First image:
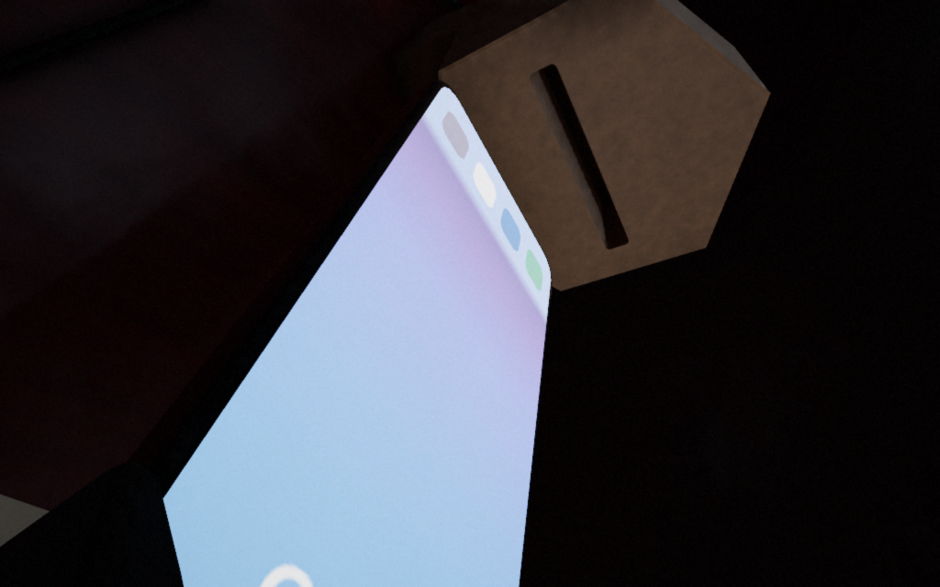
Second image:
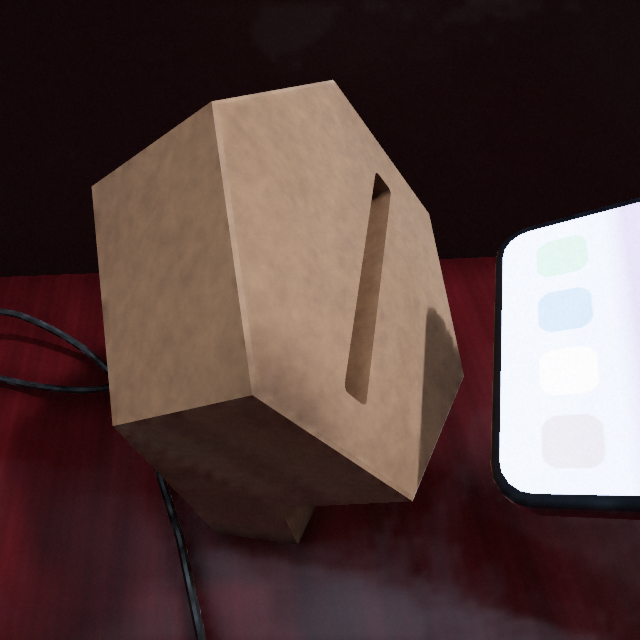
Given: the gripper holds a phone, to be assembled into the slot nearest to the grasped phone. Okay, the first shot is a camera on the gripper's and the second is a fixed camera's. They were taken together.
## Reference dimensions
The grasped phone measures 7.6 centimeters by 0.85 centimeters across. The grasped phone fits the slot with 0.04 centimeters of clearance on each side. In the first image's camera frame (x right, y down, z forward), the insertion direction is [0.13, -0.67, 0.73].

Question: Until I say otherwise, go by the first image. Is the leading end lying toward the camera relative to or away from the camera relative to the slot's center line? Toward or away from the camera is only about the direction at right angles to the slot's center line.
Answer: toward
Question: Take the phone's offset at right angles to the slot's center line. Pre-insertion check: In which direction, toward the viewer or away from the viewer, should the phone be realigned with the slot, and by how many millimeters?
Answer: Away from the viewer, 7 mm
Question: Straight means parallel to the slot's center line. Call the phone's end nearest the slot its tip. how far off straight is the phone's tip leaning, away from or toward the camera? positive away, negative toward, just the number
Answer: +3°
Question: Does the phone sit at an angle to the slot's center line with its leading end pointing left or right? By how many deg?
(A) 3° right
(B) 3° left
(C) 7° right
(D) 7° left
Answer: A
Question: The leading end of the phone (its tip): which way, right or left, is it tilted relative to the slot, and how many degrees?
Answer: Right, 3°
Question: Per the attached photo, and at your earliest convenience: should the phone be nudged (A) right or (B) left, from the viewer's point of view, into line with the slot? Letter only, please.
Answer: A
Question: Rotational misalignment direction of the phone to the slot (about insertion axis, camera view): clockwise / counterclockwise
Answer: counterclockwise
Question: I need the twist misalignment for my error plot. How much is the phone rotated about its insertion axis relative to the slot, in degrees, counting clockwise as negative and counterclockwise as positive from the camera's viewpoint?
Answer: 2°
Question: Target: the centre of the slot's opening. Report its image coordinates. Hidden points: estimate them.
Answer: [584, 168]
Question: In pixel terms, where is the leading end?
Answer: [494, 185]
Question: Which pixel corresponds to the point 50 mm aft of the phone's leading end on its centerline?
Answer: [465, 281]
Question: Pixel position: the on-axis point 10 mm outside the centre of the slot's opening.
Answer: [585, 182]
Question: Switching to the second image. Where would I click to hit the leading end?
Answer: [497, 356]
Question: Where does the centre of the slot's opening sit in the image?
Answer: [371, 273]
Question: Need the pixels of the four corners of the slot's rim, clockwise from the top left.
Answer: [375, 170], [391, 190], [365, 407], [343, 389]
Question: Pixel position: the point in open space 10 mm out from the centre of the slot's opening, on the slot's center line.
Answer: [403, 262]
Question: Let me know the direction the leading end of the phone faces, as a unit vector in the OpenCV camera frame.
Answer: [-0.79, 0.17, 0.58]
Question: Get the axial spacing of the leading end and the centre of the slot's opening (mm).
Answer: 25 mm
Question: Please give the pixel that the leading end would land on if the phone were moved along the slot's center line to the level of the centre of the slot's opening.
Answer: [409, 374]
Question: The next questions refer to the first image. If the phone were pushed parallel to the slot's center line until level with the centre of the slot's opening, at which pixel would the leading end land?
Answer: [501, 149]
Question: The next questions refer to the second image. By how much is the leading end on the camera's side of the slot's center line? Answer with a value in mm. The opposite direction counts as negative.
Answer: -6
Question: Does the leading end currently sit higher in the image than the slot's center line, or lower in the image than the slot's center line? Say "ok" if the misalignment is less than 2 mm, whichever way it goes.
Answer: lower
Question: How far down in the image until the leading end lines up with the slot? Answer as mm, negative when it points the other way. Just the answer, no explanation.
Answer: -30
